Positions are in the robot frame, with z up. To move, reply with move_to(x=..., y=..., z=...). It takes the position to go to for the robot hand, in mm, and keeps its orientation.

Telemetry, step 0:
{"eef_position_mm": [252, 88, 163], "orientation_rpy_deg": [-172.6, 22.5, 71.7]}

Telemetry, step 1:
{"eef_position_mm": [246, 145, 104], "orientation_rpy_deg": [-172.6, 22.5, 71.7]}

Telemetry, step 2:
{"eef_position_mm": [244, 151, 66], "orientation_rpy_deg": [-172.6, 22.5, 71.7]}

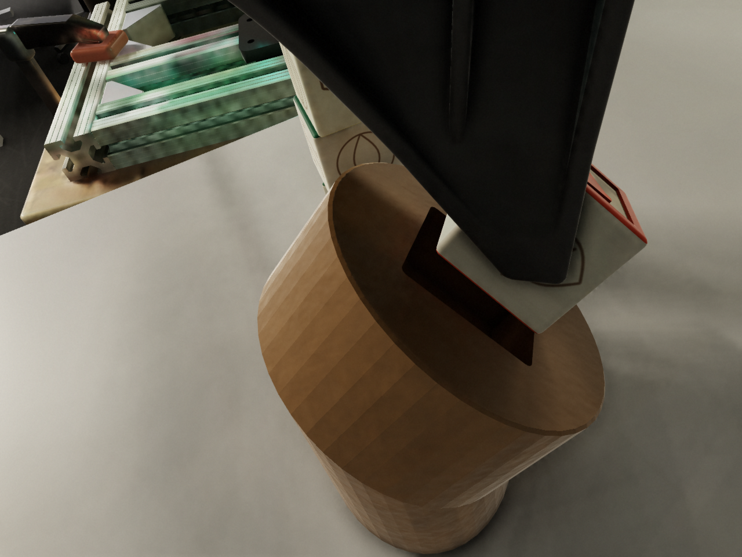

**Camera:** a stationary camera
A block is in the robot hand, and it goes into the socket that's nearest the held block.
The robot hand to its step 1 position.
move_to(x=246, y=145, z=104)
